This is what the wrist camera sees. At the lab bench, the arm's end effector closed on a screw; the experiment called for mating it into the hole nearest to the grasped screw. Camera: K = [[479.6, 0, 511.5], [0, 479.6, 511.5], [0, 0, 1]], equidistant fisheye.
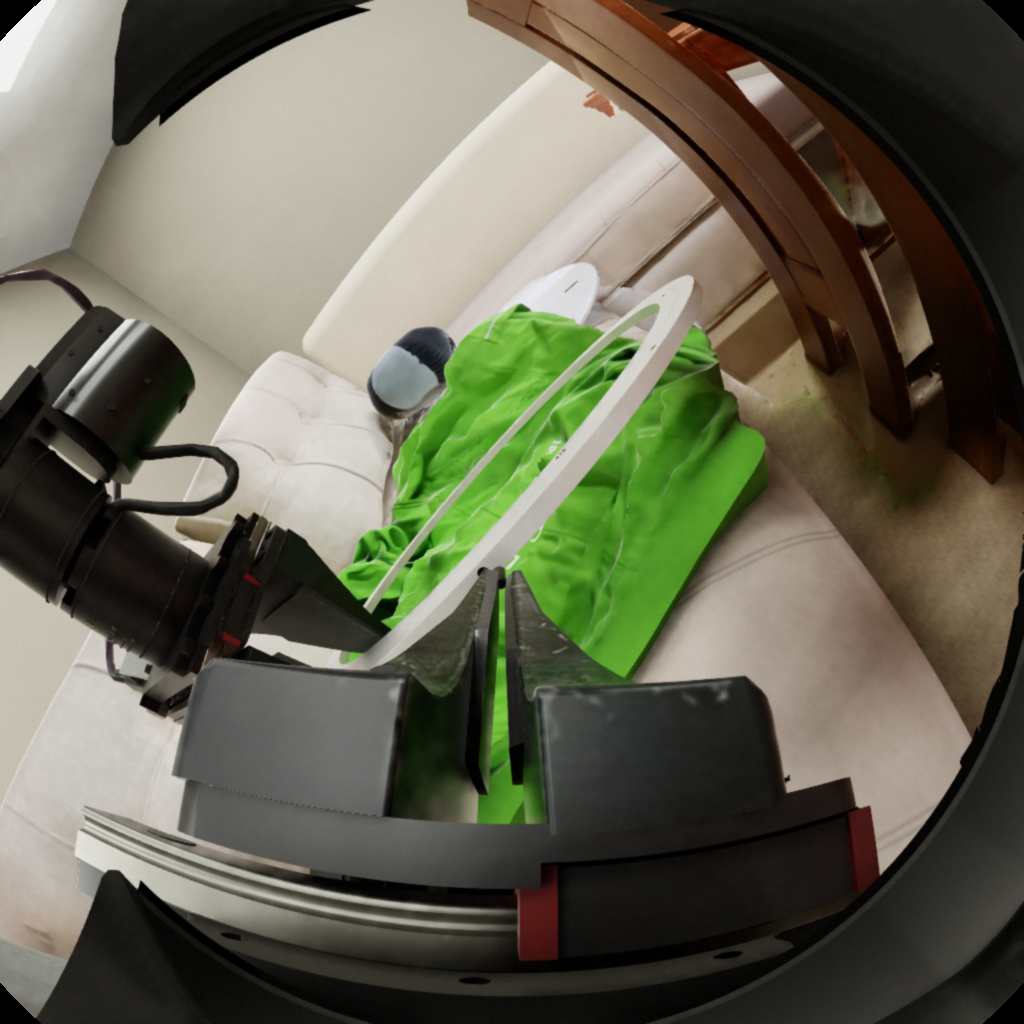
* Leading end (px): (499, 571)
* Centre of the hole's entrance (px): (483, 573)
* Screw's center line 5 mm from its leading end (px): (499, 580)
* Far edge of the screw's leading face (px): (498, 576)
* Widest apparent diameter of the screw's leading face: 13 px
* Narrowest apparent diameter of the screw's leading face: 10 px
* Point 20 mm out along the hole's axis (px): (481, 596)
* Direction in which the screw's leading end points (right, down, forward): [-0.05, -0.49, 0.87]
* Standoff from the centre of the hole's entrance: 5.5 mm
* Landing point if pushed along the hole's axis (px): (499, 565)
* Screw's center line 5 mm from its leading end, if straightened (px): (499, 576)
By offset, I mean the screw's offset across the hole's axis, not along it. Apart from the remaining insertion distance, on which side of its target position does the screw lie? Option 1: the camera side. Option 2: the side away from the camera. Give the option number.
1
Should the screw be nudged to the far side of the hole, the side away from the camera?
Yes
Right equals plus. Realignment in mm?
-5.1 mm
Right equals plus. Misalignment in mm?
5.1 mm
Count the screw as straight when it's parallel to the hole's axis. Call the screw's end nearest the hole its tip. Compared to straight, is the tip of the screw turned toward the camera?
Yes
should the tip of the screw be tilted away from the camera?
yes
